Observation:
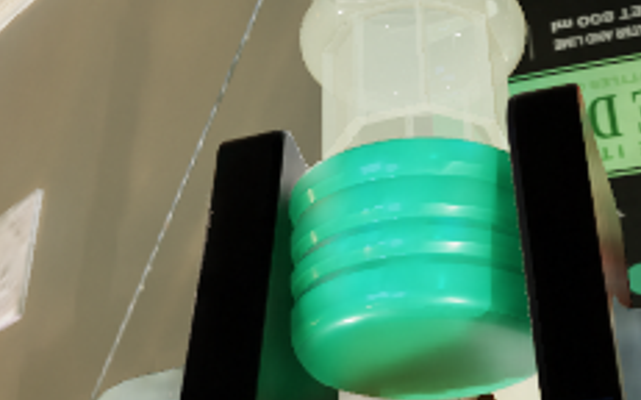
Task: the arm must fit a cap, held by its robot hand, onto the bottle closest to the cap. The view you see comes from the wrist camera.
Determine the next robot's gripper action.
Swing the cap's back end 7° closer to the camera, pivoting on its leading end. Shift the cap 4.4 mm farther from the camera. Then guide it straight on.
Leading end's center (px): (416, 193)
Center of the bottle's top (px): (418, 159)
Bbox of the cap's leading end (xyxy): [288, 131, 545, 246]
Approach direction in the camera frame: [0.02, -0.77, 0.64]
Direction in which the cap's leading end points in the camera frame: [0.00, -0.84, 0.54]
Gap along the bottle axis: 7.0 mm
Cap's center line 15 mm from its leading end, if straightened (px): (423, 328)
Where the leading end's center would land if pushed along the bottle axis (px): (413, 136)
